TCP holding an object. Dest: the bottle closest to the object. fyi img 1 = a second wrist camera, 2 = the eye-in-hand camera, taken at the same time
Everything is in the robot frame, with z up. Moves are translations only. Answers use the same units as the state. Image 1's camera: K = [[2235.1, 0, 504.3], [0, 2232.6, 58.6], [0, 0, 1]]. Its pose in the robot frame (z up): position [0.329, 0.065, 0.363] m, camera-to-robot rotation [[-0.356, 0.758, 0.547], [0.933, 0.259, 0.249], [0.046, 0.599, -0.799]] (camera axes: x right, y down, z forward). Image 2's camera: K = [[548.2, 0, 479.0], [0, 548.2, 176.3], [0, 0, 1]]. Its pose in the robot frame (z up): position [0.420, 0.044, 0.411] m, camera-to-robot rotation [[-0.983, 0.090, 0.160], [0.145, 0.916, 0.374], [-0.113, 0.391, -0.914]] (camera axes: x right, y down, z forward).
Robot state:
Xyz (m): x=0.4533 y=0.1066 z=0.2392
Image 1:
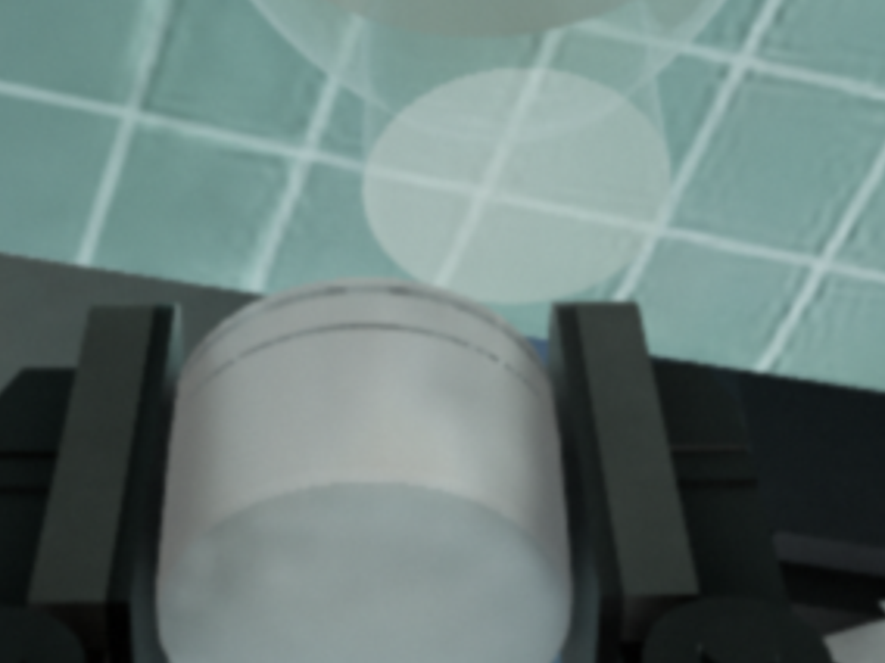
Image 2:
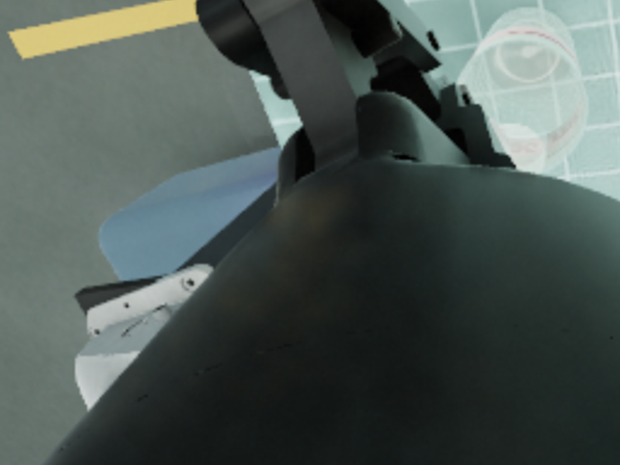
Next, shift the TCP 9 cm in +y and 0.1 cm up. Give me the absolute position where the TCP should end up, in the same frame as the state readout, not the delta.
x=0.4533 y=0.1966 z=0.2402
